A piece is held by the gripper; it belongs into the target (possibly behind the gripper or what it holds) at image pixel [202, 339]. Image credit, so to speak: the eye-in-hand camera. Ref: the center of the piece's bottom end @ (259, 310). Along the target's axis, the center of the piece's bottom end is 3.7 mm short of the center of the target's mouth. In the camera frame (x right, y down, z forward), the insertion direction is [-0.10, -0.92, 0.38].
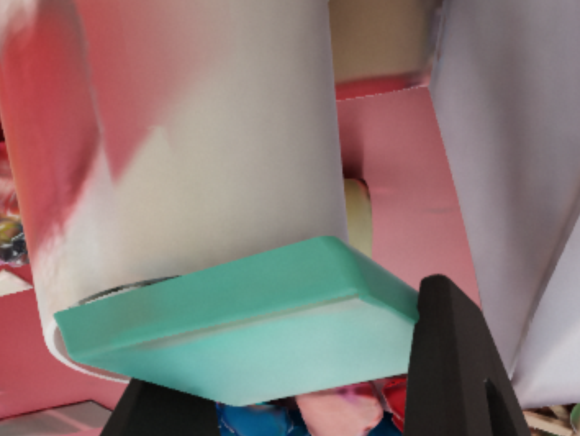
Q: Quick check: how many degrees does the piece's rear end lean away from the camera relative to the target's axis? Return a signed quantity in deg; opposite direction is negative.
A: 1

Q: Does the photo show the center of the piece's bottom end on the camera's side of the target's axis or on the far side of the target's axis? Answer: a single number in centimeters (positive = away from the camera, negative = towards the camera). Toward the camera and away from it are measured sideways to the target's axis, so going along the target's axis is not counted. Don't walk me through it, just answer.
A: -2.01

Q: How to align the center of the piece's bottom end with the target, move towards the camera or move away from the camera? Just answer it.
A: Away

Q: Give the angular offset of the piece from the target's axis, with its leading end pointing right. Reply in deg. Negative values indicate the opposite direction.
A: 2

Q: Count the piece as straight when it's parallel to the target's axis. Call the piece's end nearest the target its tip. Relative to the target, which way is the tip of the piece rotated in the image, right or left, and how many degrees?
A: Right, 2 degrees

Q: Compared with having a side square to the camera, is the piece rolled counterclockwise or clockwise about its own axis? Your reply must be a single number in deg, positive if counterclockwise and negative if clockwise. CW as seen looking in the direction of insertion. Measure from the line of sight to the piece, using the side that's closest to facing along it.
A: 34

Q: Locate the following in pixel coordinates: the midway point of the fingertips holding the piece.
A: (302, 330)

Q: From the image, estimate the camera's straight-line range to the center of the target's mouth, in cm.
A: 15.1 cm

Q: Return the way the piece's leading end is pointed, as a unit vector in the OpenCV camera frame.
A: [-0.06, -0.93, 0.37]

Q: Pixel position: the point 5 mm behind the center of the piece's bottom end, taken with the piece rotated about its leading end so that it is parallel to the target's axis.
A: (262, 342)

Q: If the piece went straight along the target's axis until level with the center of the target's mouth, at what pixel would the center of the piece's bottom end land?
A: (257, 288)
